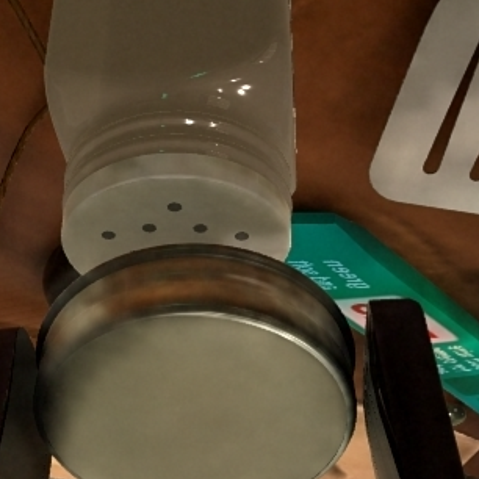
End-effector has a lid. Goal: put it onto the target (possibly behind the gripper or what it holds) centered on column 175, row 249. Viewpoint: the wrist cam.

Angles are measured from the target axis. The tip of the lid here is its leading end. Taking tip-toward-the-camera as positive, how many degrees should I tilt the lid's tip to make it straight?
17 degrees

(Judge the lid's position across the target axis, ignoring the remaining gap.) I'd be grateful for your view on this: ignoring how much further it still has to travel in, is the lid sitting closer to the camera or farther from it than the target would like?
closer

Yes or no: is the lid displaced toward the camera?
Yes

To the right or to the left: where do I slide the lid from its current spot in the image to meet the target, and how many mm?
To the left, 3.2 mm

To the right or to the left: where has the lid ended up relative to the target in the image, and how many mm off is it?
To the right, 3.2 mm
